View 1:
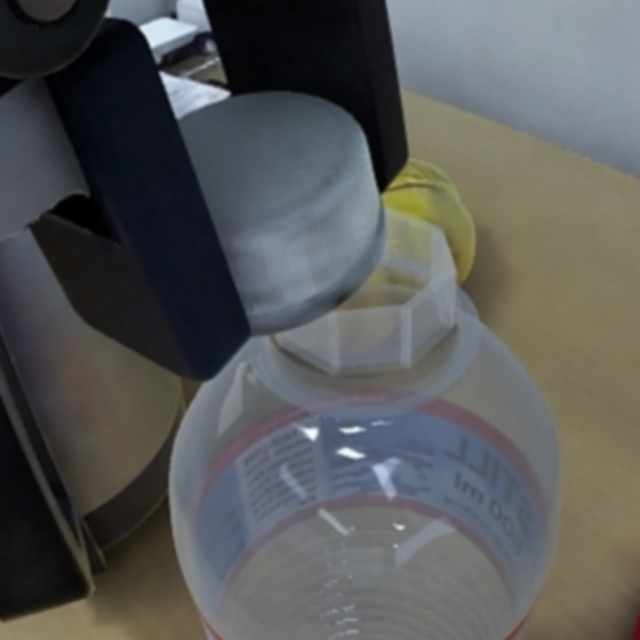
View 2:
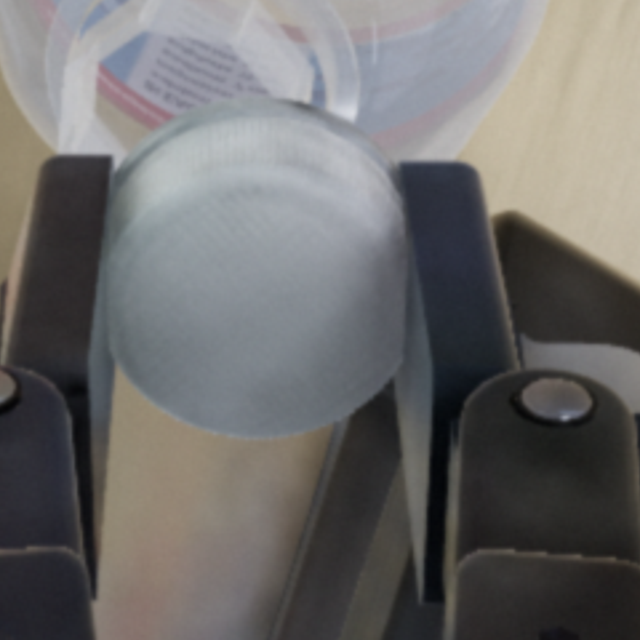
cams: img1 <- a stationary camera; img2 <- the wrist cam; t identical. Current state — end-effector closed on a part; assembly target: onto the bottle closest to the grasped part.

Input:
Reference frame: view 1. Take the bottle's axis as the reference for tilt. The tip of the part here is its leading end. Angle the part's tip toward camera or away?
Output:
toward
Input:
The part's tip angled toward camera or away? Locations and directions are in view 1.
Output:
away
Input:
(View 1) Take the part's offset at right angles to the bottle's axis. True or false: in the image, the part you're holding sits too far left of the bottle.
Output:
True
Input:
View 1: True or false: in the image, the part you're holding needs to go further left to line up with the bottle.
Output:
False
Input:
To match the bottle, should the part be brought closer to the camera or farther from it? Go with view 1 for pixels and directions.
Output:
Farther
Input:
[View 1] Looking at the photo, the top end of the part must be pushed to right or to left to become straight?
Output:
right
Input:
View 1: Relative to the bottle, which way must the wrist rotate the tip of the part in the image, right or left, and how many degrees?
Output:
Left, 6 degrees
